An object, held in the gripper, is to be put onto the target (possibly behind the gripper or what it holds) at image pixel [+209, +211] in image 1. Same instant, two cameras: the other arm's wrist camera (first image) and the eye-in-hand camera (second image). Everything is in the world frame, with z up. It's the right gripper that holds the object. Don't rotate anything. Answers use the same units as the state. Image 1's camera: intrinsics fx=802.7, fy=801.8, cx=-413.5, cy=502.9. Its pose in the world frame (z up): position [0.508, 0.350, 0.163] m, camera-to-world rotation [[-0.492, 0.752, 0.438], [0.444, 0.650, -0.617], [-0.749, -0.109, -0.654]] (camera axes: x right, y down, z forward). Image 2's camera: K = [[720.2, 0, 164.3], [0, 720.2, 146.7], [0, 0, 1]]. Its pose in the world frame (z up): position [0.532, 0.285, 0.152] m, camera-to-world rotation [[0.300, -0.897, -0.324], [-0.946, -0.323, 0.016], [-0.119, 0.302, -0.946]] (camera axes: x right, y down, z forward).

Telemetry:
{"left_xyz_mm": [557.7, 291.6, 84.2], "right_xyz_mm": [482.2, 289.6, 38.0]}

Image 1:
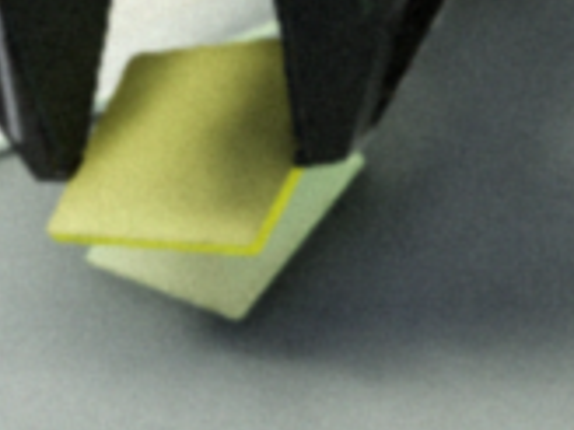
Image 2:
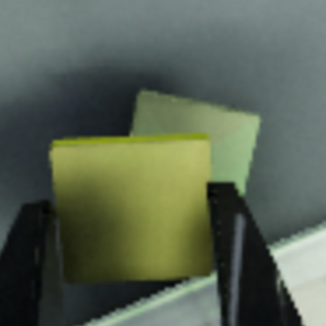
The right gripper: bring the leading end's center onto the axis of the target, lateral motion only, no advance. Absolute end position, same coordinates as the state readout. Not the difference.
[481.6, 282.7, 38.0]

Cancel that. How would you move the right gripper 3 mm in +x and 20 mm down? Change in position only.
[3.0, 0.0, -20.0]
